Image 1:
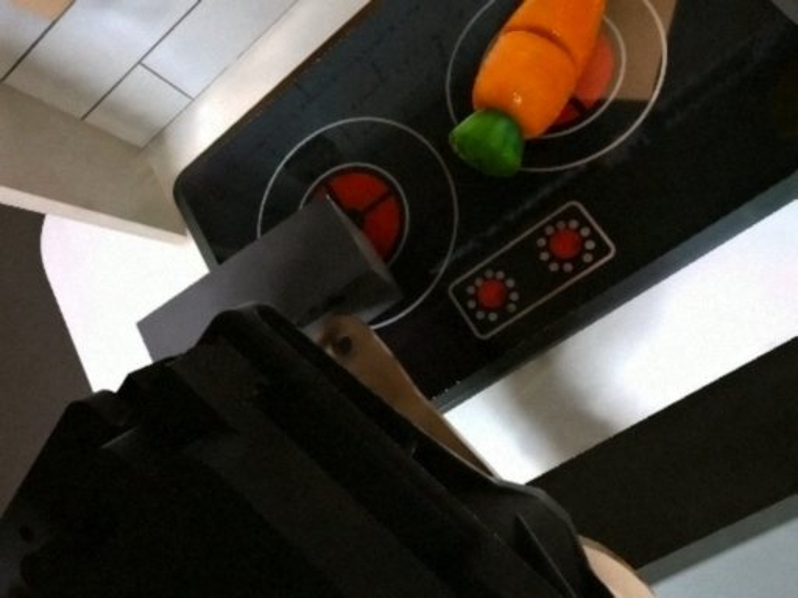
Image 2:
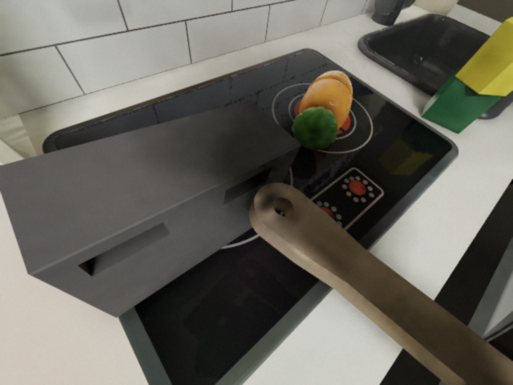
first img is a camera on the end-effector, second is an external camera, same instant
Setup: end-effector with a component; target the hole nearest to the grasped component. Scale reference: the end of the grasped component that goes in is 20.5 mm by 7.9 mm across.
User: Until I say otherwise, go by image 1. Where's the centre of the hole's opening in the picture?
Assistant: [319, 312]

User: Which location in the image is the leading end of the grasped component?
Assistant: [326, 324]

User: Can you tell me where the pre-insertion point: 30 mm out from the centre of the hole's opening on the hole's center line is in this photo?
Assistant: [361, 385]

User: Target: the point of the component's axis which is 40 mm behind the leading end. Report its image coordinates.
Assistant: [403, 409]

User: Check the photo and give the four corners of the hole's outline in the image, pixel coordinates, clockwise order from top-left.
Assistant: [289, 328], [340, 294], [348, 298], [300, 330]

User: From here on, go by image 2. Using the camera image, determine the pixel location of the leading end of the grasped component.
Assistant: [257, 194]

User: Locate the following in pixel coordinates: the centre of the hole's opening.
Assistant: [248, 185]

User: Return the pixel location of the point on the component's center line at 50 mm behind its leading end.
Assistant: [377, 292]

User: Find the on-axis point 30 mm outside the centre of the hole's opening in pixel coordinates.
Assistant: [305, 248]

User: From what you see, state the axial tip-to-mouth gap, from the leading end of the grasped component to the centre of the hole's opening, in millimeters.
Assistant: 5.1 mm

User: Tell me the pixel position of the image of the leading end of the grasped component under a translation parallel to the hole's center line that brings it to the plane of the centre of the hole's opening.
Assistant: [249, 184]

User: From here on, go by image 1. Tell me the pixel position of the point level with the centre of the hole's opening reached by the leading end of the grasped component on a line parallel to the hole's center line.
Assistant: [319, 312]

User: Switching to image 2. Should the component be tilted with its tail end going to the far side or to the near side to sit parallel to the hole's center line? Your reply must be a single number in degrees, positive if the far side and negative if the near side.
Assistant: -8

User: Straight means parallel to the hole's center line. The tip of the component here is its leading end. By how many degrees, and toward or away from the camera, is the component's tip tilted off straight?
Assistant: 8 degrees, toward the camera.

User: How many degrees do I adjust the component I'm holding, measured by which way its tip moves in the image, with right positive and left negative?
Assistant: 8°

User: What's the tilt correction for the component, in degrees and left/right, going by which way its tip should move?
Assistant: 8° right

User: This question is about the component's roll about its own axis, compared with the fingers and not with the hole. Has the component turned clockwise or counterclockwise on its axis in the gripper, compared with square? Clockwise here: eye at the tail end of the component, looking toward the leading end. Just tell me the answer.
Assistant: clockwise

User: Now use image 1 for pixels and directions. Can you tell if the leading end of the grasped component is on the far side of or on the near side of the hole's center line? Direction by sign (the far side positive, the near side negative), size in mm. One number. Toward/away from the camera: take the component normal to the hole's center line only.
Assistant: -0.5
